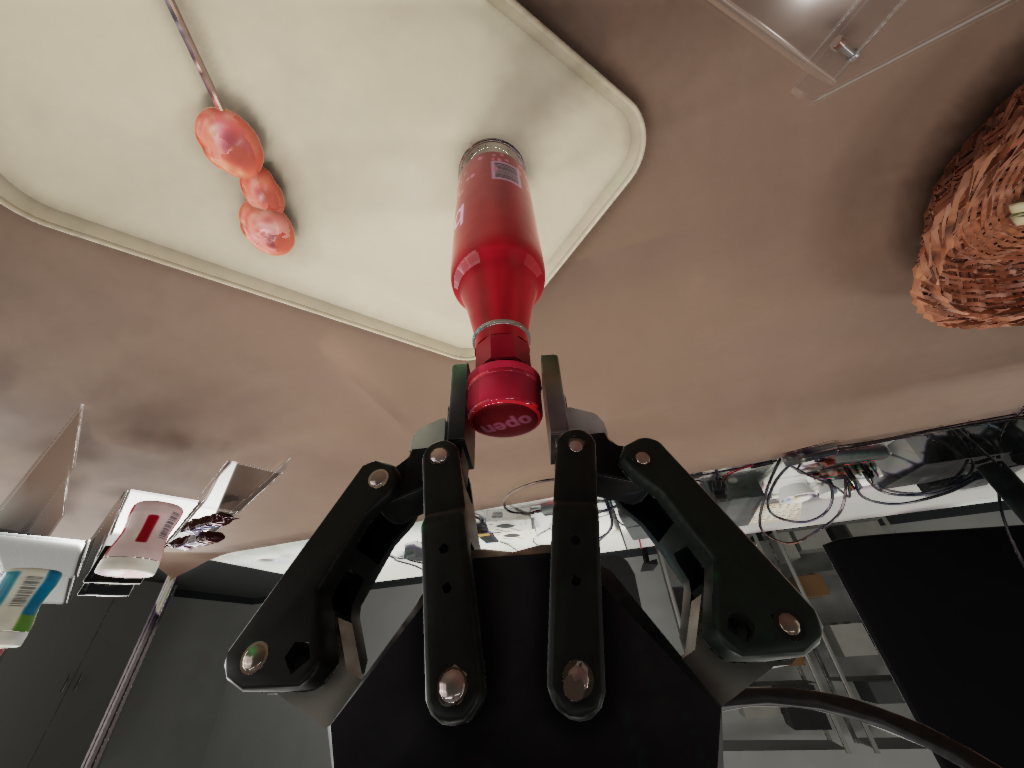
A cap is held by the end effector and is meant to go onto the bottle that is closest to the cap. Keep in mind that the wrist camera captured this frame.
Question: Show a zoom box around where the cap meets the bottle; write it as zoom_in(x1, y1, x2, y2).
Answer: zoom_in(430, 320, 560, 450)
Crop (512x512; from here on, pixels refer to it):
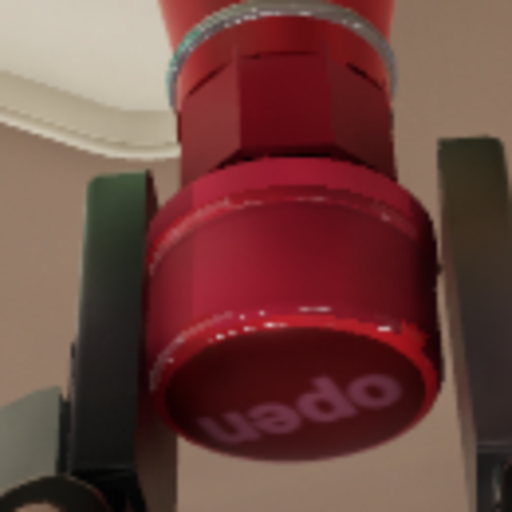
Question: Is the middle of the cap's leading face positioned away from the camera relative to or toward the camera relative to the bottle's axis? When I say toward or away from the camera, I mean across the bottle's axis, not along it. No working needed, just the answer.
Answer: Toward
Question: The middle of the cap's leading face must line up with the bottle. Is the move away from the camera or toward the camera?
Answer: Away
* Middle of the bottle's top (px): [290, 215]
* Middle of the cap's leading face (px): [291, 250]
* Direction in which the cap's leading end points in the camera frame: [-0.04, -0.80, 0.59]
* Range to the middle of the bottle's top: 15.2 cm
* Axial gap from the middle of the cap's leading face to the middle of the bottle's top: 7.1 mm
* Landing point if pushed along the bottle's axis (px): [288, 196]
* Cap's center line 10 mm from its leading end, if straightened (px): [295, 333]
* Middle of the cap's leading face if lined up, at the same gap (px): [293, 270]
